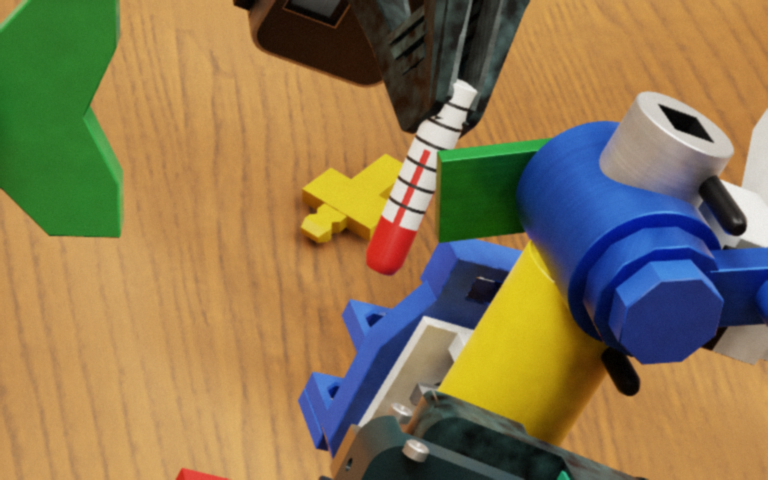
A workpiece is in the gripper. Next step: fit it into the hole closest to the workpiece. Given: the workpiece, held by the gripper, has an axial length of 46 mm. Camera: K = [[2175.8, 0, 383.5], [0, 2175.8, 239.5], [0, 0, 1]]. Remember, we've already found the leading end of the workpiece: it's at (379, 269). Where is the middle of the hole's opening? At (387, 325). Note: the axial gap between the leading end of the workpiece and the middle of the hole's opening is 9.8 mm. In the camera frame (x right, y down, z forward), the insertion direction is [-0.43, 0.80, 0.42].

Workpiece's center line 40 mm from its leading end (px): (449, 107)
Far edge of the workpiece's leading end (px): (381, 266)
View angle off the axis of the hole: 63°
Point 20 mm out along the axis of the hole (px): (426, 254)
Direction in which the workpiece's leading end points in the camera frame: [-0.39, 0.90, 0.21]
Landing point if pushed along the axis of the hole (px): (360, 304)
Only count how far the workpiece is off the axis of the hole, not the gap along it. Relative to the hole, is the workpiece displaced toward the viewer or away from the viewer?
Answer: Away from the viewer
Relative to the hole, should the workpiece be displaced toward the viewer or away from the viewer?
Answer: Toward the viewer
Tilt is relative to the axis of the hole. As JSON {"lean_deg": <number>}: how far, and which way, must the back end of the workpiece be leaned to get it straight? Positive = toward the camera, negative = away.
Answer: {"lean_deg": 13}
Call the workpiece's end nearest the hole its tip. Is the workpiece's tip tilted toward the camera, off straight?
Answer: Yes.
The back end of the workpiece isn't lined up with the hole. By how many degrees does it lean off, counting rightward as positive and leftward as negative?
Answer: -5°
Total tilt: 13°
